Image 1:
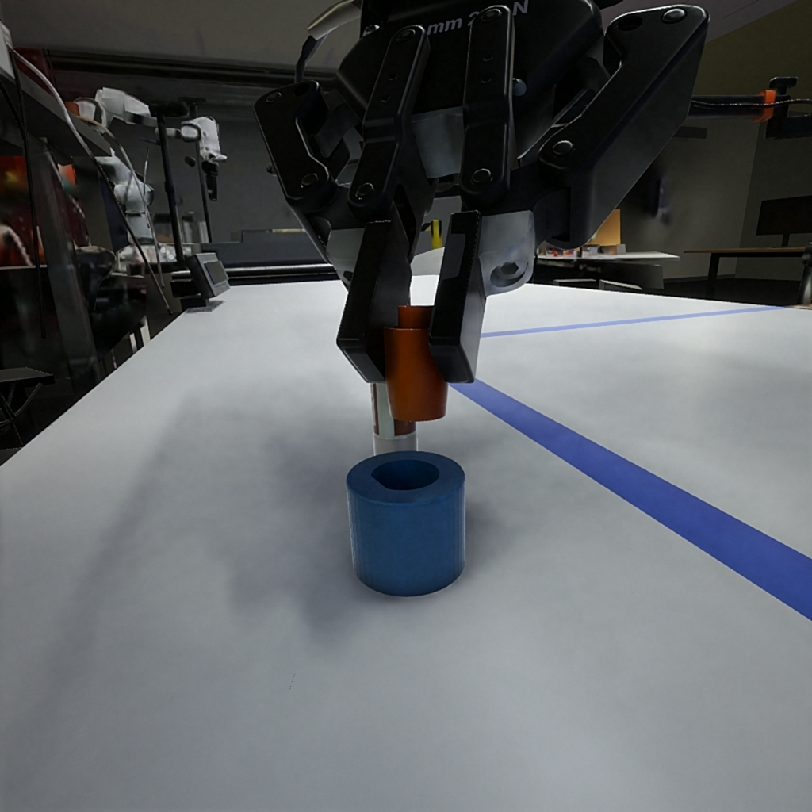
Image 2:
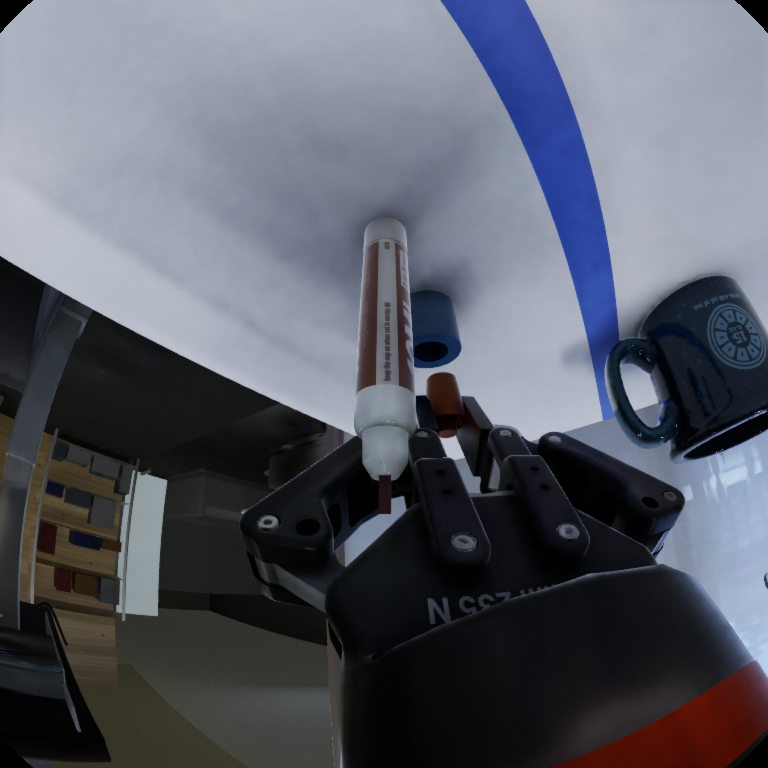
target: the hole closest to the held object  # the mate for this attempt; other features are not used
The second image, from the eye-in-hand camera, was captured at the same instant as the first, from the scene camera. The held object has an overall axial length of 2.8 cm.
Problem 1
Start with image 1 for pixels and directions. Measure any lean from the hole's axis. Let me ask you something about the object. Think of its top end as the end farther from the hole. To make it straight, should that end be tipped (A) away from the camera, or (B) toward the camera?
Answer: B
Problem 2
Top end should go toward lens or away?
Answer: toward
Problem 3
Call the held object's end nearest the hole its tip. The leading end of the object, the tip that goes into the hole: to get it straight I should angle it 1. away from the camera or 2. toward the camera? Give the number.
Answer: 1
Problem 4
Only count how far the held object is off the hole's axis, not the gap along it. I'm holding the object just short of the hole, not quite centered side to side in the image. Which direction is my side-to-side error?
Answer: Rightward.
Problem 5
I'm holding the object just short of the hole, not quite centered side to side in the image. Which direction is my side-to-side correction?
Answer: Leftward.
